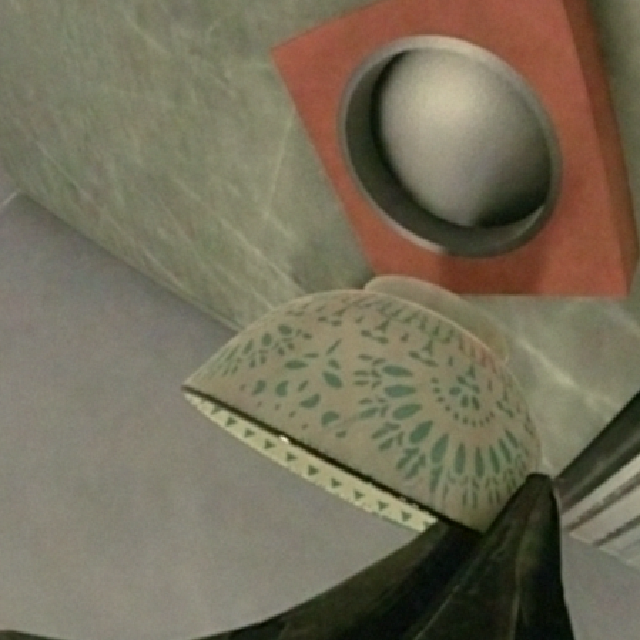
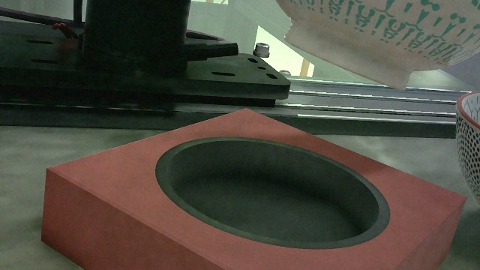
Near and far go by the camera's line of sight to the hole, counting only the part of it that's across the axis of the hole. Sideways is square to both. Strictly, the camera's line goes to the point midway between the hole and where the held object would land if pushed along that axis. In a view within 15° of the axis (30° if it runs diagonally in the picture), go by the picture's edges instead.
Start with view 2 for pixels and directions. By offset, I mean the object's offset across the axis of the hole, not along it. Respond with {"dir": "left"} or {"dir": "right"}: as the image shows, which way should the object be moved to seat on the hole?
{"dir": "left"}
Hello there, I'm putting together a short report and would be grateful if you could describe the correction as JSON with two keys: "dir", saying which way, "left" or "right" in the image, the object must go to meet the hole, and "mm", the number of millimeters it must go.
{"dir": "left", "mm": 16.0}
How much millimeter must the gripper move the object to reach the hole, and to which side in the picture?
16.0 mm to the left
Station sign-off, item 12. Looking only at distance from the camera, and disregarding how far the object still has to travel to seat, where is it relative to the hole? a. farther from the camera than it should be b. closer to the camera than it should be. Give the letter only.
a
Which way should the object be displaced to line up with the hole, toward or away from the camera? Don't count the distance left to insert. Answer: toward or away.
toward
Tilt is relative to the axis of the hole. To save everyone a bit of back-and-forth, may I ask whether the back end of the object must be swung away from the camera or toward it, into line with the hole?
Toward
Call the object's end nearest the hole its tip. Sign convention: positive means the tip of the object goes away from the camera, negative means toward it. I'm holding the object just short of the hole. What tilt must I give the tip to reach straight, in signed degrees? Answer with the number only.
10
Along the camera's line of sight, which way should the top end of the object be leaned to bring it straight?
Toward the camera
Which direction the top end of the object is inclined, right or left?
It is inclined to the right.
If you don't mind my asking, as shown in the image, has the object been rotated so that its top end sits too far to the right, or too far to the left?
Its top end sits 10° too far to the right.
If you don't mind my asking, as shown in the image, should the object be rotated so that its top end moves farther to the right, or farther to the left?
Its top end should move 10° farther to the left.
